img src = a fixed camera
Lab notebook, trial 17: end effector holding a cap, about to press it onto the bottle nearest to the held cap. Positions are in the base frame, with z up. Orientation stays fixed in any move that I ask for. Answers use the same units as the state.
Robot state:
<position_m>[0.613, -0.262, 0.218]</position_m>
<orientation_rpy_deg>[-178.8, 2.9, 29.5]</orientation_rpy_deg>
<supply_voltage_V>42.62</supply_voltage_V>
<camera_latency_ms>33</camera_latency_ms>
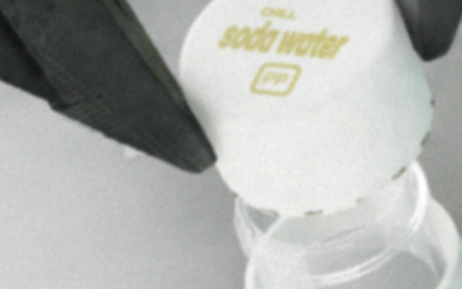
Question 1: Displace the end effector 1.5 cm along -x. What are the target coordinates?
[0.598, -0.262, 0.218]
